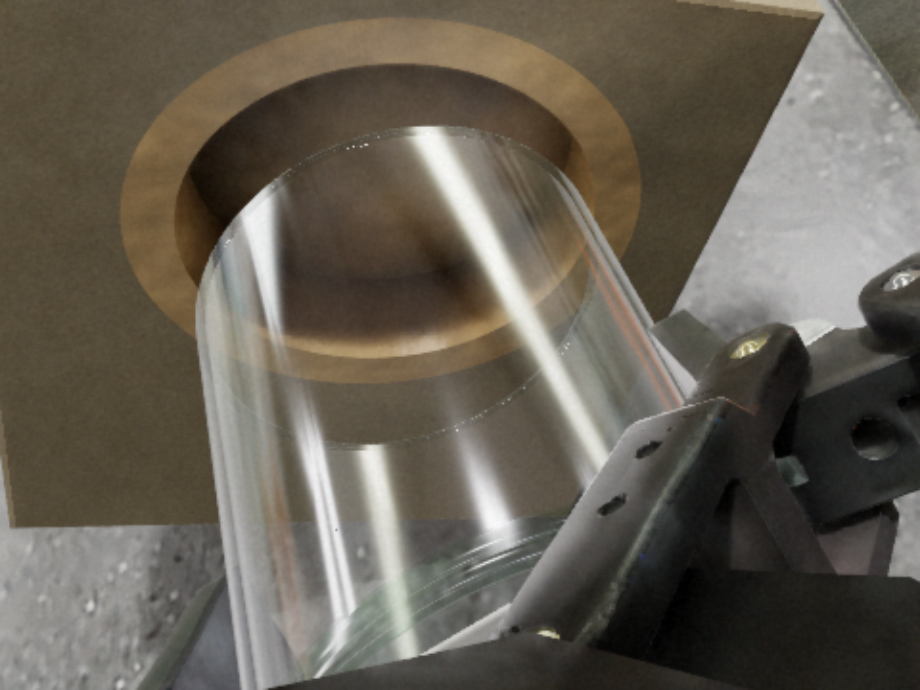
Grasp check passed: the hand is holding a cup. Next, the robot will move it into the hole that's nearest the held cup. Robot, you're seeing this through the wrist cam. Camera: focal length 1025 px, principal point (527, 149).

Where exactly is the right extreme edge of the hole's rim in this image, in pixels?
(595, 209)

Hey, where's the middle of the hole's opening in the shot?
(392, 229)

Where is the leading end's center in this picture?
(406, 298)

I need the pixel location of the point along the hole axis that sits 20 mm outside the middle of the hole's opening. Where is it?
(399, 307)

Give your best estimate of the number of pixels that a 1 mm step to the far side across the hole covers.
3.5

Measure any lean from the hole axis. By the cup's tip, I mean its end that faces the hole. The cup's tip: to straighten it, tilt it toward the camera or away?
Toward, by 10°.

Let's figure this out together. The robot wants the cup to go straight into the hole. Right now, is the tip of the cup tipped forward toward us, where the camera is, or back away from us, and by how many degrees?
Back away from us, 10 degrees.

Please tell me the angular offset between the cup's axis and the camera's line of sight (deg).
41 degrees

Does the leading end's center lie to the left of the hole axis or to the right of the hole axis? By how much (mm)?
right, 1.6 mm

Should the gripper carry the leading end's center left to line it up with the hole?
yes

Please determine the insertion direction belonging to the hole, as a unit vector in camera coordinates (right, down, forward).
[-0.16, -0.66, 0.73]

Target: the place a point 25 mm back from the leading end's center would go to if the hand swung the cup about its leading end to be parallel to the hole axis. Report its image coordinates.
(416, 403)

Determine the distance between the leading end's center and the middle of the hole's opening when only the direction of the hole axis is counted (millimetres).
8.9 mm

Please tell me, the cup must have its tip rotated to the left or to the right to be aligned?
To the right.

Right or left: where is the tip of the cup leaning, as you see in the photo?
left

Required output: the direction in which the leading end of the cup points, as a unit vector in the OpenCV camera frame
[-0.31, -0.51, 0.80]

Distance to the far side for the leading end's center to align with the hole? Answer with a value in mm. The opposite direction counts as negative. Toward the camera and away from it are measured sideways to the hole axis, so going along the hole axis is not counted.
-11.0

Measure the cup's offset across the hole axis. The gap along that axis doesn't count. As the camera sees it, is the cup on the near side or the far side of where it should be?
the far side
